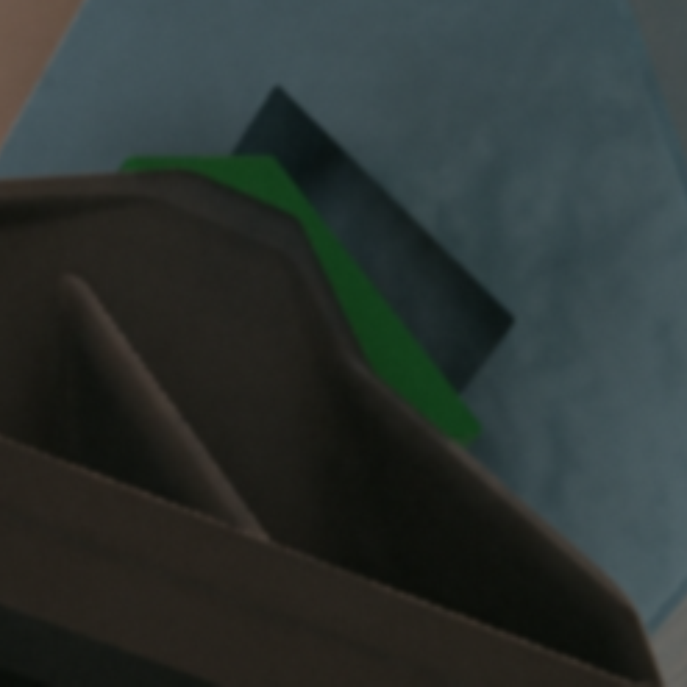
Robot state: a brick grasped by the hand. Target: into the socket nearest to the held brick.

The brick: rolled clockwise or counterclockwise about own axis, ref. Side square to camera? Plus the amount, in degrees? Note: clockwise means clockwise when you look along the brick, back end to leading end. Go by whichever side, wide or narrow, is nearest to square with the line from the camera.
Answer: 32.8 deg counterclockwise
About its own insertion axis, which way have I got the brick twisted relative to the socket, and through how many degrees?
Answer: Clockwise, through 5.9 degrees.
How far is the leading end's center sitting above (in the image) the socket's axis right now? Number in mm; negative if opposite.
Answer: -6.2
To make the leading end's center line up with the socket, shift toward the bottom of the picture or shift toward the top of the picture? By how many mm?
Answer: 6.2 mm up
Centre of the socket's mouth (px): [298, 329]
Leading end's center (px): [271, 402]
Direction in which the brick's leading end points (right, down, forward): [0.70, 0.00, 0.72]
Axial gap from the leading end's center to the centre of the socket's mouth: 6.9 mm
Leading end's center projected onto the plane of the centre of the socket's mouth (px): [316, 393]
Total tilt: 1.8 deg
